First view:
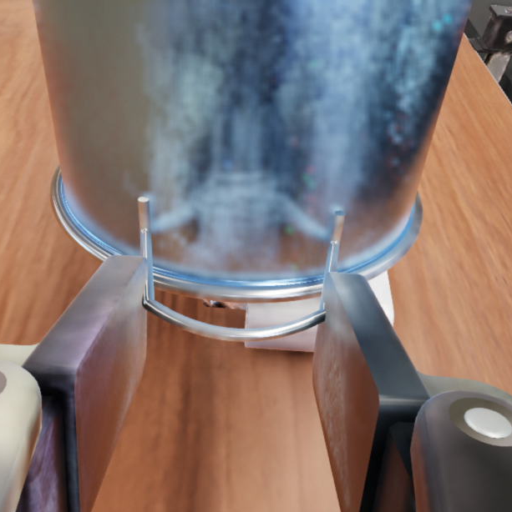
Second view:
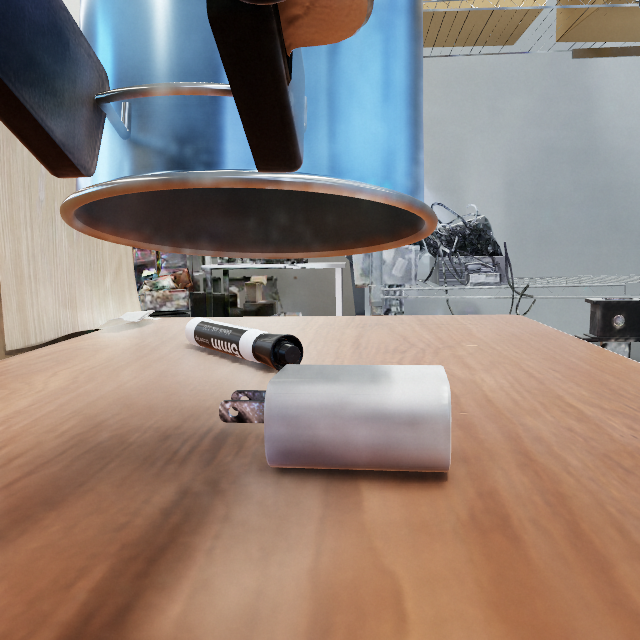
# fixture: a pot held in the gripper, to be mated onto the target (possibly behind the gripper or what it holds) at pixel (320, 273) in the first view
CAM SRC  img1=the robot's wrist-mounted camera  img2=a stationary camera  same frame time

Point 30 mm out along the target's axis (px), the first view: (336, 205)
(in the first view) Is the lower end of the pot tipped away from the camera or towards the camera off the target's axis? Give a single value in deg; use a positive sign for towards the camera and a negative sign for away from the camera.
9
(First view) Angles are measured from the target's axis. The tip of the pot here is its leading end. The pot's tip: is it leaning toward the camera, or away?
toward
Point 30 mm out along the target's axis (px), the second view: (359, 263)
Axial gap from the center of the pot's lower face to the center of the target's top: 39 mm
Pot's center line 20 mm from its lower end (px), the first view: (247, 114)
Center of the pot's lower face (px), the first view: (242, 184)
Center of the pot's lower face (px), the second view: (254, 232)
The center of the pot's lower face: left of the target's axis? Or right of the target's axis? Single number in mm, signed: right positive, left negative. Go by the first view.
-27
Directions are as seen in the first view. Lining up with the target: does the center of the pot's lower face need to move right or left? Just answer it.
Right
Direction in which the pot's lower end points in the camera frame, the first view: [-0.10, 0.79, 0.61]
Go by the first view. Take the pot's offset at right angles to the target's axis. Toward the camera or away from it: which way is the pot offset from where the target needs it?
Toward
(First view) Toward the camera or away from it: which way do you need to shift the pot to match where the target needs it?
Away
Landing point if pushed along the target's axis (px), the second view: (258, 374)
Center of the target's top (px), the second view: (360, 371)
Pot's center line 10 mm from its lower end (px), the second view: (255, 196)
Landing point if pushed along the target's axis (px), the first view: (236, 278)
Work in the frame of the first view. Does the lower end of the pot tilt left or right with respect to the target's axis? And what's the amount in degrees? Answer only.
1° right
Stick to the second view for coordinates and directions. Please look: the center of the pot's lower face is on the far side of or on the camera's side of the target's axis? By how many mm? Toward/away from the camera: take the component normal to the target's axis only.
1 mm to the camera's side
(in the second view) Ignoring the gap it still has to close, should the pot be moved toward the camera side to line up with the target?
No
